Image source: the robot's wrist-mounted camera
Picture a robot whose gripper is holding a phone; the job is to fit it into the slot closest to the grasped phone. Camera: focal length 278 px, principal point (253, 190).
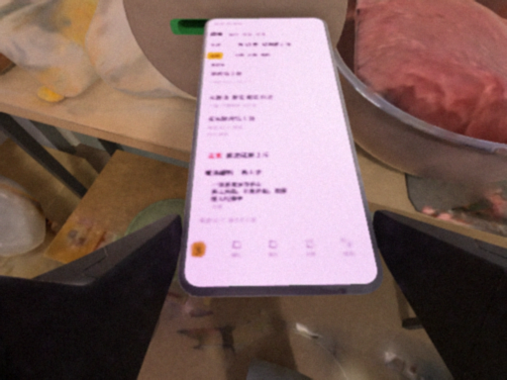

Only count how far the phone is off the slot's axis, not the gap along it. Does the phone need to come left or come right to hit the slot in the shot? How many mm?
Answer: Left, 18.9 mm
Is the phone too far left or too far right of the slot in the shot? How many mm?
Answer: Right, 18.9 mm
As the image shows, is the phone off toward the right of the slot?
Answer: Yes
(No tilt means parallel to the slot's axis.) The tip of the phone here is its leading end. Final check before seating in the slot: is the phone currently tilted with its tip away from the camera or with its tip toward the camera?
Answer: It is tilted with its tip 2° toward the camera.
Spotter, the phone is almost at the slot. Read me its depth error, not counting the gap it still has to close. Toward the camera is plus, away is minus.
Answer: +7.5 mm
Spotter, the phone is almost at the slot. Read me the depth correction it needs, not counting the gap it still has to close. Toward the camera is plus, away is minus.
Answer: -7.5 mm
